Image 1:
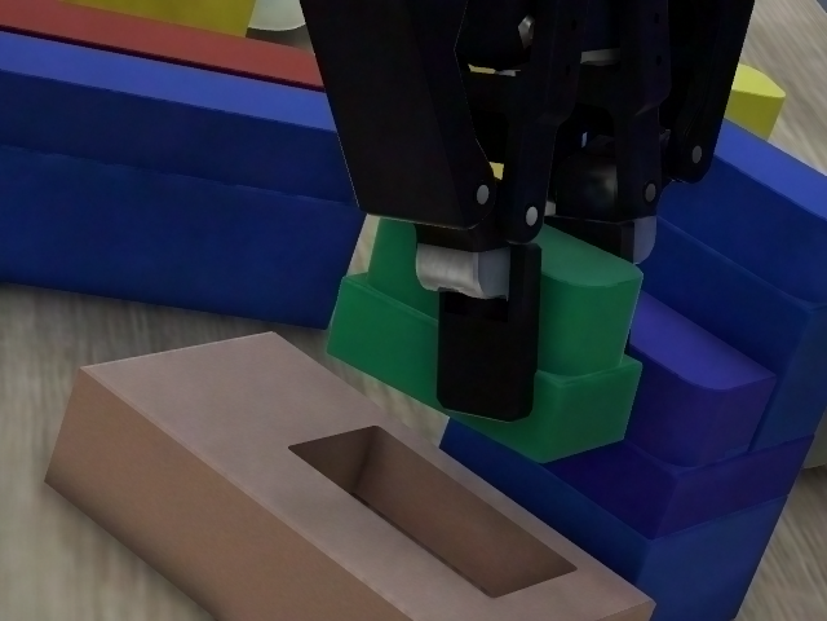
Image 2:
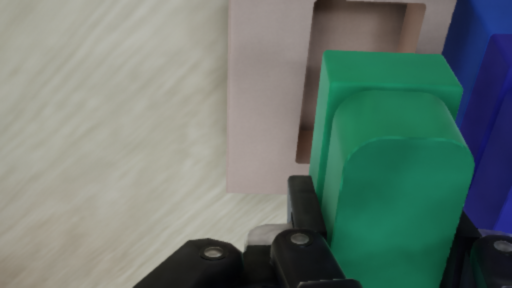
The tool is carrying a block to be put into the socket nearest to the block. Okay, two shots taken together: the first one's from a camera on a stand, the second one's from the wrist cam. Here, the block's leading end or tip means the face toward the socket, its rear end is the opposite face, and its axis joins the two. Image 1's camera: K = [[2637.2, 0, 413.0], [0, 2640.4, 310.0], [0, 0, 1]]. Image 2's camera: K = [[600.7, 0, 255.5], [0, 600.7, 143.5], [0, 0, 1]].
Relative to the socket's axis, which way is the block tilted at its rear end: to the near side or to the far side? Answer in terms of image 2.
Near side
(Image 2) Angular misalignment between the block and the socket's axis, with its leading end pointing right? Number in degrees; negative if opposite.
-1.4
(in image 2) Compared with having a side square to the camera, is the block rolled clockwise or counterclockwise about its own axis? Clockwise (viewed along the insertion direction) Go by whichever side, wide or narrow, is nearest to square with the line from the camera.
Clockwise
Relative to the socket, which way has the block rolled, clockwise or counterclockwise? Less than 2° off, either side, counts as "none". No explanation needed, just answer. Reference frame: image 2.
none
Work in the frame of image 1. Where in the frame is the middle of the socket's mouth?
(431,507)
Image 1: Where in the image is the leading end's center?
(472,395)
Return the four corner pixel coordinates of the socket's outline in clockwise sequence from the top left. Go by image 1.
(284,446), (377,424), (580,569), (491,599)
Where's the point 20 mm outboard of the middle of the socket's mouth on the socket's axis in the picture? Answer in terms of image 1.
(460,432)
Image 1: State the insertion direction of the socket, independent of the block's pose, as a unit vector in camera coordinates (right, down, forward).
[-0.31, 0.87, 0.39]
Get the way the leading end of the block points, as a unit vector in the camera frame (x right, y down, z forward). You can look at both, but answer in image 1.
[-0.21, 0.92, 0.33]
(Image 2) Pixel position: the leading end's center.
(366,152)
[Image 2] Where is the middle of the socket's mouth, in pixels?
(354,91)
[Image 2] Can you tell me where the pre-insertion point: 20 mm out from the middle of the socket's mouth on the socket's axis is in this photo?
(363,131)
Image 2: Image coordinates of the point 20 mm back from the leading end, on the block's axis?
(377,195)
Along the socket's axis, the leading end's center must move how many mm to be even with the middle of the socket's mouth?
30 mm
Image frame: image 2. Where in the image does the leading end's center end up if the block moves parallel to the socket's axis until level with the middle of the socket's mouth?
(352,91)
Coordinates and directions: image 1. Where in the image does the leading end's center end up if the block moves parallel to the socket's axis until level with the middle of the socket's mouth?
(430,508)
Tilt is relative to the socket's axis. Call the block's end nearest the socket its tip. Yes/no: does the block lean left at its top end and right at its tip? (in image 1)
yes
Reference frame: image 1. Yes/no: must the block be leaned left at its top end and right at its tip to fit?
no
